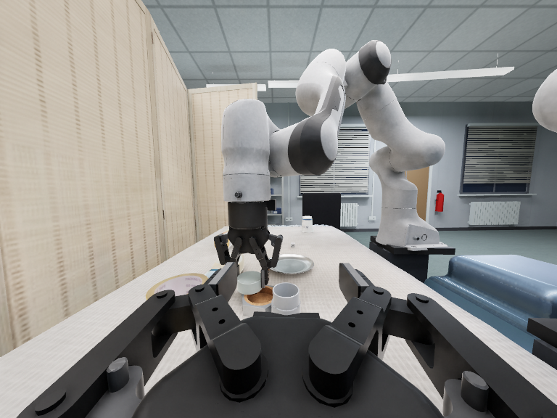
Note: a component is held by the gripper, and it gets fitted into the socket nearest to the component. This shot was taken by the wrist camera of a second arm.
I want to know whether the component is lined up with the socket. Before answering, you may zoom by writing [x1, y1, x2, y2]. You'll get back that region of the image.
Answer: [210, 250, 310, 350]
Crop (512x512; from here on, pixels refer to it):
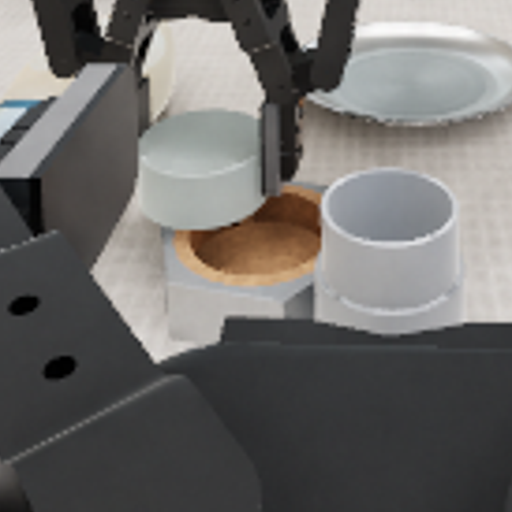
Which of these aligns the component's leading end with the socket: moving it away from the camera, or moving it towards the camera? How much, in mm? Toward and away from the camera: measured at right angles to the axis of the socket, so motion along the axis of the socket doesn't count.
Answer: Hard to tell from this view: somewhere between 27.0 mm towards and 17.0 mm towards. A closer look or another angle would help.
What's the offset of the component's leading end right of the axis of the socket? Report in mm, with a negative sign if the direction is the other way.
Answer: -20.7
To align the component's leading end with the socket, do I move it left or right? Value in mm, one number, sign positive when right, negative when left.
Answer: +20.7
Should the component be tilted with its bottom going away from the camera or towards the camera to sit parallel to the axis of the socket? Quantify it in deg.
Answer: 1° towards
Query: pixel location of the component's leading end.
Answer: (205, 191)
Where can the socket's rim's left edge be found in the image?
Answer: (188, 236)
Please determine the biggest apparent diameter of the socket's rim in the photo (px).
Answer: 143
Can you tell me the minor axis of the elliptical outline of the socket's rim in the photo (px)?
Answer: 84
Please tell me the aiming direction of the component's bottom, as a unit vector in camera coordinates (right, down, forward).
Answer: [0.01, 0.99, 0.11]
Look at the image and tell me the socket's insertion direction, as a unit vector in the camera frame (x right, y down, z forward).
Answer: [0.01, 1.00, 0.09]
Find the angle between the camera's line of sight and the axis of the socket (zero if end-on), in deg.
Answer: 58
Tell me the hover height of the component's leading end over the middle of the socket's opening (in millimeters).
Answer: 4.4
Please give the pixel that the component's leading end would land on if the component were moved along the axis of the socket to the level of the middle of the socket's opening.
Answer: (205, 201)
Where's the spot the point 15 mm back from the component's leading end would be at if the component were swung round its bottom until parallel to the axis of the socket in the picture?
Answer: (204, 155)
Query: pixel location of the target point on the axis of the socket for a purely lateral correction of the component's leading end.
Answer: (260, 218)
